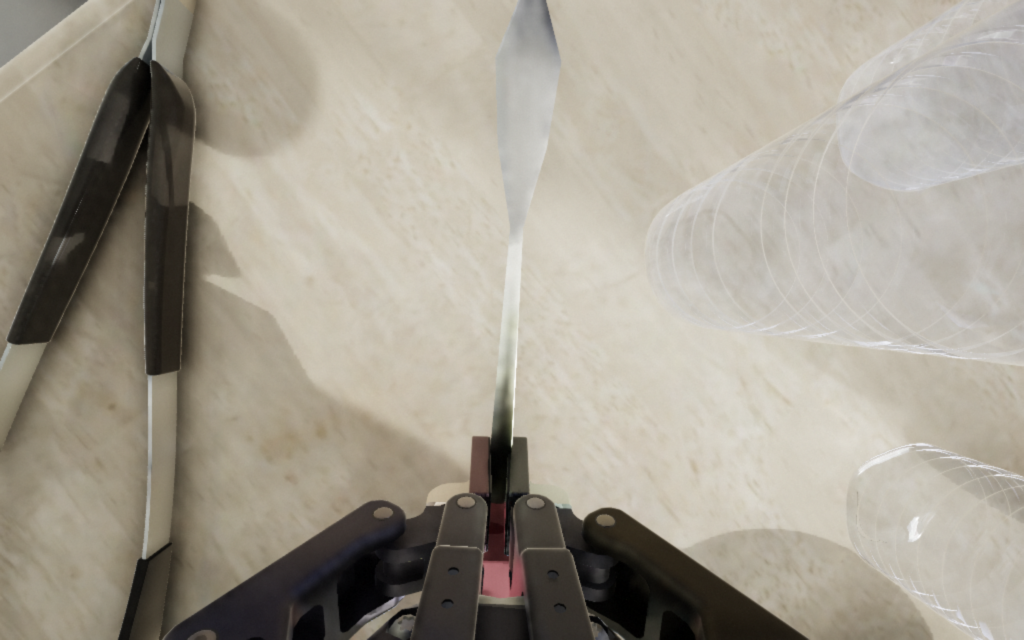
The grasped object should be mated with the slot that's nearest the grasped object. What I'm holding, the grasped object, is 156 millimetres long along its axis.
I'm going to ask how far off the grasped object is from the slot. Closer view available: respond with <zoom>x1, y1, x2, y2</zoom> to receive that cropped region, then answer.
<zoom>440, 430, 560, 550</zoom>
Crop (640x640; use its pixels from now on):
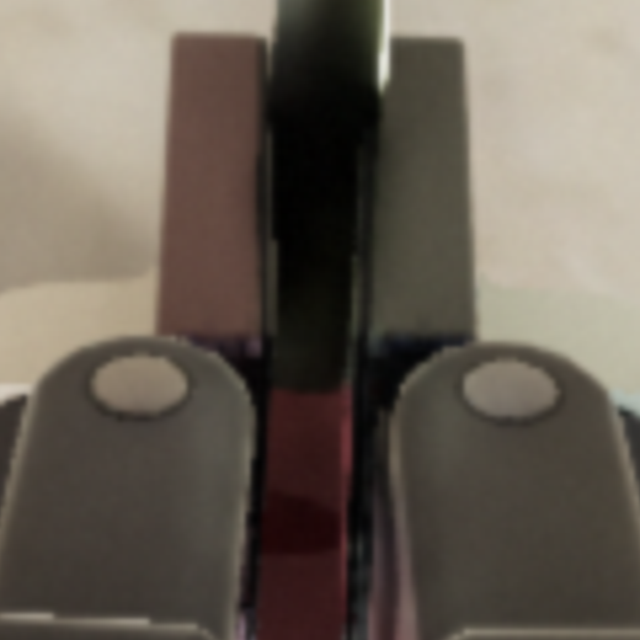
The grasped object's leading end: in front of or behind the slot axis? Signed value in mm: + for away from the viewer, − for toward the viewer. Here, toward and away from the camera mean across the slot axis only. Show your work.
Leading end at (305, 388), slot at (262, 520)
Gap along the axis ≈ 9.4 mm
Pushed straight in, it lands at (296, 506)
Its miss has a component of 17.2 px away from the viewer
Scale that way ≈ 10.94 px/mm
Offset = 17.2 / 10.94 = 1.6 mm
=> 1.6
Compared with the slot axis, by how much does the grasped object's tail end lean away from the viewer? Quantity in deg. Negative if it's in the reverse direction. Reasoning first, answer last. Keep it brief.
If it were straight, the grasped object would be seen about 51° from end-on
It's seen about 57° from end-on
Its tail end leans 57 - 51 = 6° away from the viewer, so its leading end points toward the viewer
=> 6
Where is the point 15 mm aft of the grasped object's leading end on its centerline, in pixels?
(320, 178)
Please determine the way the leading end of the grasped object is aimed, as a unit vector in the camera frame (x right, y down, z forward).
[-0.07, 0.97, 0.23]
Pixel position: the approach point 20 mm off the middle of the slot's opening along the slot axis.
(280, 264)
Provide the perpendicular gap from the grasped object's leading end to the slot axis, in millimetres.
2.7
